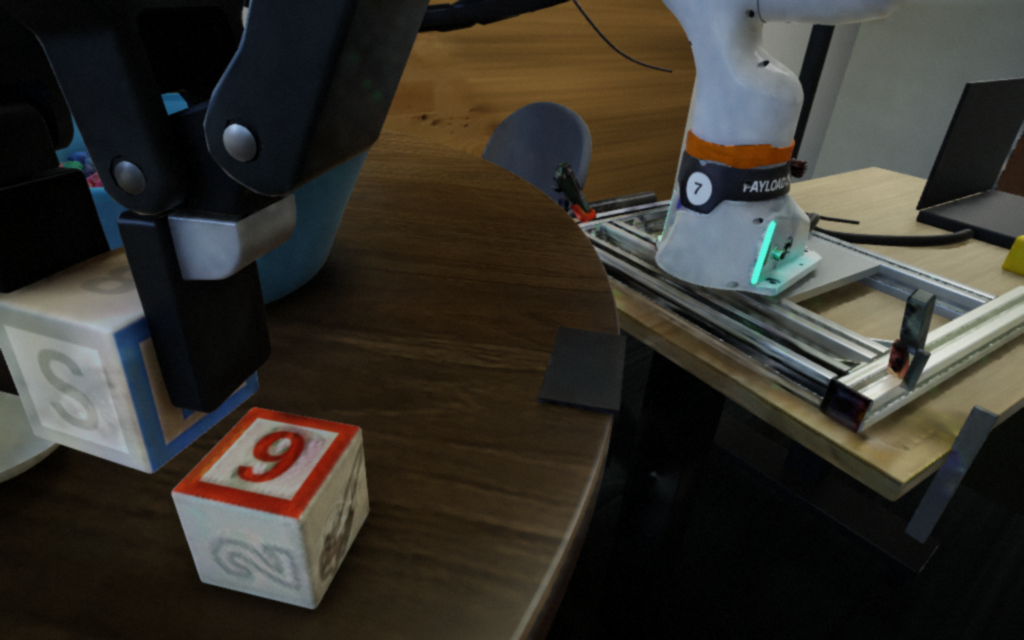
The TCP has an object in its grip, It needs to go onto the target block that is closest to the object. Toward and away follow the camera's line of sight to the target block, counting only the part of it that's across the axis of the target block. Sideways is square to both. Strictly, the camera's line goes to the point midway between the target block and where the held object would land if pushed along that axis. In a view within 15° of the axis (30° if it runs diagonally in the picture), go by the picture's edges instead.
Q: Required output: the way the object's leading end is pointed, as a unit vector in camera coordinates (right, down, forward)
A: [-0.06, 0.88, 0.48]

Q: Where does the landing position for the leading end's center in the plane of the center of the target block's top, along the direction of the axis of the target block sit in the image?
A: [173, 464]

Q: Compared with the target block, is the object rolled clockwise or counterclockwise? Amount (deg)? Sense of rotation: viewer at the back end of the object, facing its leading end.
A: 6° clockwise

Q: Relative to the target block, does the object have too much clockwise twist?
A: Yes.

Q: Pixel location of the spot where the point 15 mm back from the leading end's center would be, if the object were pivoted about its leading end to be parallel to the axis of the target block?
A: [135, 351]

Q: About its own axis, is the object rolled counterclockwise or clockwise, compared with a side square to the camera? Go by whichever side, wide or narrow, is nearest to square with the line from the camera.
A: counterclockwise

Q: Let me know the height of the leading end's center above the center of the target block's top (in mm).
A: 14.3

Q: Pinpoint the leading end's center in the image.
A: [156, 412]

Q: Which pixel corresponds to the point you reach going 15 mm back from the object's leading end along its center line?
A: [137, 350]

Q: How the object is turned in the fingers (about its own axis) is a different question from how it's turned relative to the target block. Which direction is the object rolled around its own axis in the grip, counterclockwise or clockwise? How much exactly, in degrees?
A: 6° clockwise

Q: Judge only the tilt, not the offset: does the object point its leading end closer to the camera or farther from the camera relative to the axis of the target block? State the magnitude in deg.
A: 1° closer

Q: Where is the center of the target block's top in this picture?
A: [272, 455]

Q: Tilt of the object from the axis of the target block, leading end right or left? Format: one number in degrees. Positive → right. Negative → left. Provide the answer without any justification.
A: -1
